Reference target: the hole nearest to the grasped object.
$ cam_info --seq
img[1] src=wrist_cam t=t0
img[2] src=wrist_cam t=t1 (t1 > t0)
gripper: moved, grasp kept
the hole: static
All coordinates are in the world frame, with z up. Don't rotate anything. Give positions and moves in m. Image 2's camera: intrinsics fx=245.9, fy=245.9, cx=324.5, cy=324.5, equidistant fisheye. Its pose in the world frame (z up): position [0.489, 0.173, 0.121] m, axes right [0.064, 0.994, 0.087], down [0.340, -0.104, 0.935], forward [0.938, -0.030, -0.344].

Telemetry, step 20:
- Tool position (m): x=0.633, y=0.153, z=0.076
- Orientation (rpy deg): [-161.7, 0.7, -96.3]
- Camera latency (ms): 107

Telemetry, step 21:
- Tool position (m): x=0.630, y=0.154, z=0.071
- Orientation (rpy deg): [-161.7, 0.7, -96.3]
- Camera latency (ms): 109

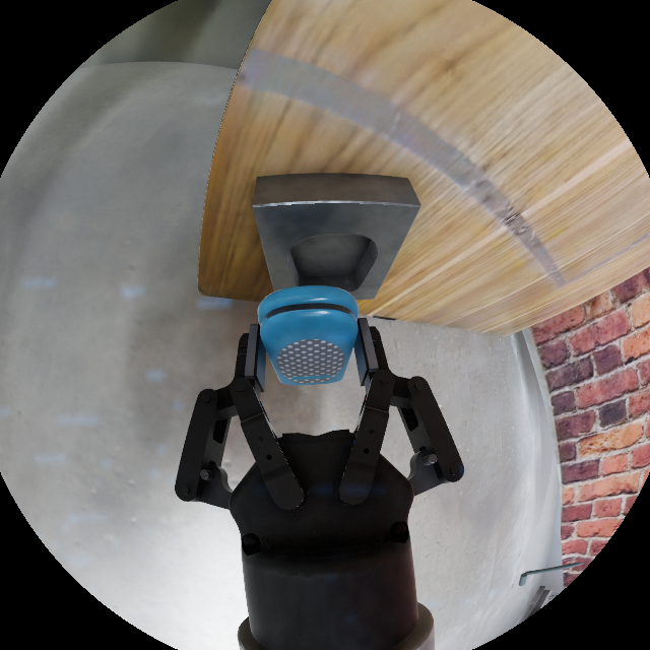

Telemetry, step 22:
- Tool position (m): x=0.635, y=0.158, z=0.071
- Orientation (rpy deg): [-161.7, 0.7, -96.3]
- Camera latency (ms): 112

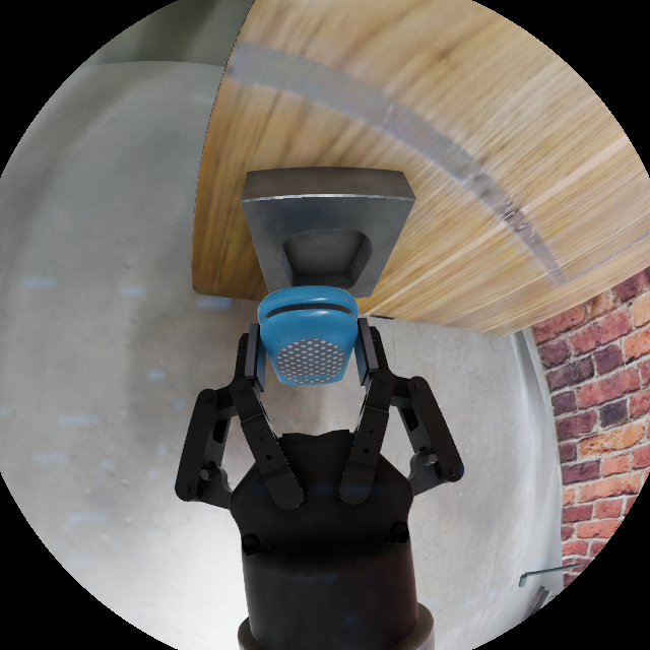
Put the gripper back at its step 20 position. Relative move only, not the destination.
x=-0.002, y=-0.005, z=0.005

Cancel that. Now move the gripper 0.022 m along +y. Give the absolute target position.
x=0.635, y=0.180, z=0.071
